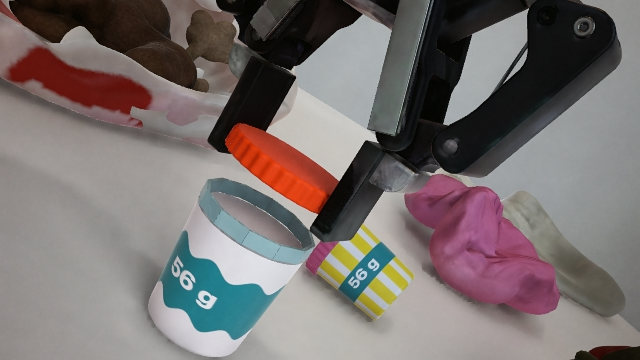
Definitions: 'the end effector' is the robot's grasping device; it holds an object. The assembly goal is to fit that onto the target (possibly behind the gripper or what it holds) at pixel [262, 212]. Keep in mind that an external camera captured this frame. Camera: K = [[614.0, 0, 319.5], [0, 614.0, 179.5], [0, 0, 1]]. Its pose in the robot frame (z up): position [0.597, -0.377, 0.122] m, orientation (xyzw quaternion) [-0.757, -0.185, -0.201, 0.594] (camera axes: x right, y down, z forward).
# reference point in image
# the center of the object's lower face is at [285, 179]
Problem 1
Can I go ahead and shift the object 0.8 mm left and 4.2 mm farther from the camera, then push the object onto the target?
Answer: Not yet. That move goes the wrong way. Swing the object's upper end 2.6 deg closer to the camera, pivoting on its leading end. Move the object 0.8 mm left and 4.2 mm closer to the camera. Then guide it straight on.
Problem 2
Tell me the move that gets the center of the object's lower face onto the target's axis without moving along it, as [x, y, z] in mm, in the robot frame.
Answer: [-1.0, -4.2, 0.0]
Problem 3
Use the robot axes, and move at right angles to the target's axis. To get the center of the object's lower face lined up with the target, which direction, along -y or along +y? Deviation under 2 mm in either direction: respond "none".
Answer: -y
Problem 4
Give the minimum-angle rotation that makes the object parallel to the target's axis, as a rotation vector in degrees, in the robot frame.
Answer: [3, -2, 0]
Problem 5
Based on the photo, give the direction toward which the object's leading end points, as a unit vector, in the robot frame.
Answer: [-0.03, -0.04, -1.00]
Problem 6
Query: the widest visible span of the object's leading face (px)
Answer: 143
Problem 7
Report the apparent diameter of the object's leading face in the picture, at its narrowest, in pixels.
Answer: 28
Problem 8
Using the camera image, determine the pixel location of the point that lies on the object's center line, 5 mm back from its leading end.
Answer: [292, 168]
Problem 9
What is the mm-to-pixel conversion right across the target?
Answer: 2.8
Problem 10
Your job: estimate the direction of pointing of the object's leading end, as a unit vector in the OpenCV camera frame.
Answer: [-0.55, 0.82, 0.17]
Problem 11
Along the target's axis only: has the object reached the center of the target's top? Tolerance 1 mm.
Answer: no
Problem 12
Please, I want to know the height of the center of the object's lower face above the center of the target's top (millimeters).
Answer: 14.1
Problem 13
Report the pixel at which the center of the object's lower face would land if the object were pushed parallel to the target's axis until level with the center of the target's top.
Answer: [265, 210]
